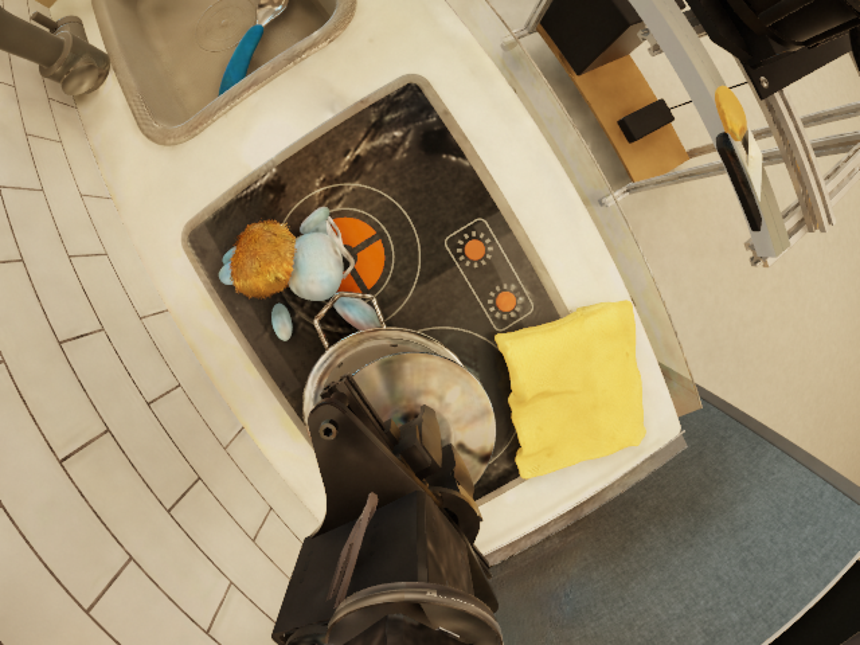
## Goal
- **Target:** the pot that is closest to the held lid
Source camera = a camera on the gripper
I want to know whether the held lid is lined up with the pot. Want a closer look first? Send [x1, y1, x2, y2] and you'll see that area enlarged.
[220, 200, 570, 550]
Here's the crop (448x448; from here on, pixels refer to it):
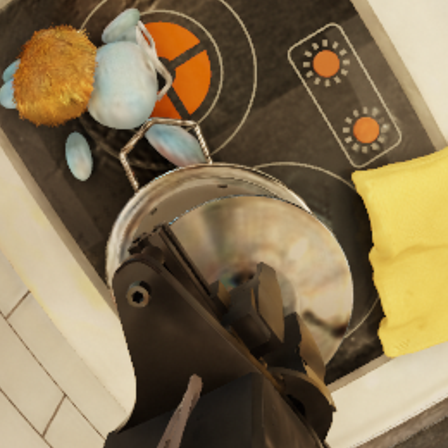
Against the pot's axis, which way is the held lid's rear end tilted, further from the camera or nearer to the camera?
Nearer
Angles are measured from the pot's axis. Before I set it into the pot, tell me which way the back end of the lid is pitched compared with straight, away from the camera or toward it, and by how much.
Toward the camera by 7°
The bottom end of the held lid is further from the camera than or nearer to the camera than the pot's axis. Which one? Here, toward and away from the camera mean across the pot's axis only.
Nearer
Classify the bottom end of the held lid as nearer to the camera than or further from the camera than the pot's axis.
Nearer
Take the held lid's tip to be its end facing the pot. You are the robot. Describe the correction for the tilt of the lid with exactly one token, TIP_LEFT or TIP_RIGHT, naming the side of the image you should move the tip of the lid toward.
TIP_RIGHT
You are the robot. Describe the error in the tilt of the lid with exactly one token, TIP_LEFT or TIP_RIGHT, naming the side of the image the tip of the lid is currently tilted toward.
TIP_LEFT
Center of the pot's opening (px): (217, 276)
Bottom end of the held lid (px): (245, 307)
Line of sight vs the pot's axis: 23°
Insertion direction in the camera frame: [-0.04, -0.17, 0.99]
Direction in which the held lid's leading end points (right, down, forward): [-0.23, -0.06, 0.97]
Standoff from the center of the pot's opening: 47 mm
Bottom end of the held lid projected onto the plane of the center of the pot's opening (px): (245, 261)
